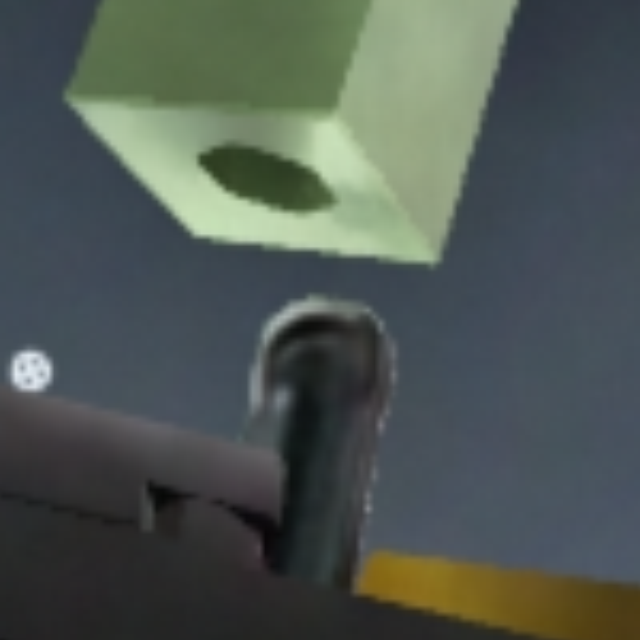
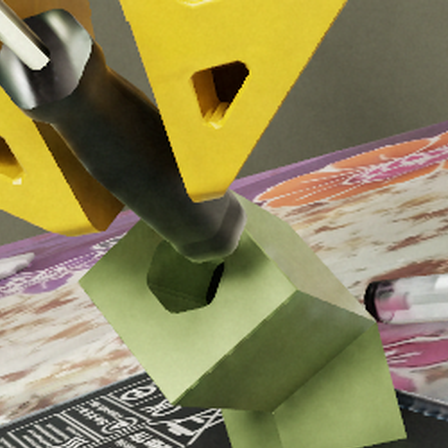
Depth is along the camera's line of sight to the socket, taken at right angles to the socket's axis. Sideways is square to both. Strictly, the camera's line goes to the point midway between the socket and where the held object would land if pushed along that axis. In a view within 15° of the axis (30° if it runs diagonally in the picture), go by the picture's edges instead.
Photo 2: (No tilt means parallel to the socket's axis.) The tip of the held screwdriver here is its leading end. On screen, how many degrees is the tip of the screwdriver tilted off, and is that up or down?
8°, down
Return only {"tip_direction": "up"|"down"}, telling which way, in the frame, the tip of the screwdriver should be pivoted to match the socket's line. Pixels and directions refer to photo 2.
{"tip_direction": "up"}
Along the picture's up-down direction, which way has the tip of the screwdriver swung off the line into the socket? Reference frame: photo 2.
Downward
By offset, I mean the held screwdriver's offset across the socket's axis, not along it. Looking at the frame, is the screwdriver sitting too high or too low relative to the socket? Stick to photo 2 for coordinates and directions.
Too high
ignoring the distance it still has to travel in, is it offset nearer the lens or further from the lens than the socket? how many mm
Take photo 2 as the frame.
nearer the lens, 5.4 mm
